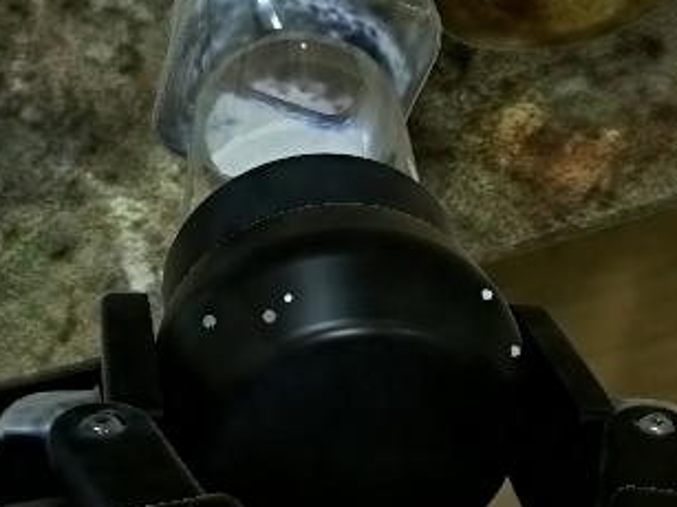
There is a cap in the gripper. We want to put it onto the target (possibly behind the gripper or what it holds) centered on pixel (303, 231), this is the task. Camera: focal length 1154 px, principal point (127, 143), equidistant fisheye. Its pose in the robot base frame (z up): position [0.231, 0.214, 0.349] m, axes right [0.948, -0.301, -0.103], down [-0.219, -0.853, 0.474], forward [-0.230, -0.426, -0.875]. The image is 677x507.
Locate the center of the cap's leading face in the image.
(313, 286)

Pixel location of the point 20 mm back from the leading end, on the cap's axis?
(330, 364)

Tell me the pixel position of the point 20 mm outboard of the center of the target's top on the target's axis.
(306, 296)

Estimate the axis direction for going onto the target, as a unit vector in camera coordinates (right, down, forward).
[0.10, -0.47, 0.87]

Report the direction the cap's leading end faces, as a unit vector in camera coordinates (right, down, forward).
[0.01, -0.45, 0.89]

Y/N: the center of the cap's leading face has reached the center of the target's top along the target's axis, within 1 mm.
no

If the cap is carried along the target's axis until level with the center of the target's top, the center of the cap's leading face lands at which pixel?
(308, 198)

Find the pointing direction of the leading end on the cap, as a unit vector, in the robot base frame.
[-0.10, 0.00, -1.00]

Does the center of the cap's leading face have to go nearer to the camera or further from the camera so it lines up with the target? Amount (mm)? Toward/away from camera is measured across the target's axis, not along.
further, 7.0 mm

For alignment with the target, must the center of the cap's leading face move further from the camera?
yes

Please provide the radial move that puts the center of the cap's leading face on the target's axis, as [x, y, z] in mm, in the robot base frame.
[-2.4, -6.7, 0.0]

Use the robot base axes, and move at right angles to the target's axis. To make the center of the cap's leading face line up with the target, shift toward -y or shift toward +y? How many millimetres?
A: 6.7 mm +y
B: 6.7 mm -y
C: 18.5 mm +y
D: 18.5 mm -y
B

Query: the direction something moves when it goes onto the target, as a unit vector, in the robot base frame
[0.00, 0.00, -1.00]

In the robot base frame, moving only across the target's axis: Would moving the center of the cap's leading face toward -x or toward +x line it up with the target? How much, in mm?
-x, 2.4 mm

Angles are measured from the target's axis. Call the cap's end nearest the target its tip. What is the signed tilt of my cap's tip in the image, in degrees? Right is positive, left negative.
-5°

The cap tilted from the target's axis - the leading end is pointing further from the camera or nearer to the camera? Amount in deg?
further, 1 deg

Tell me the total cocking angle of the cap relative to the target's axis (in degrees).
5 deg
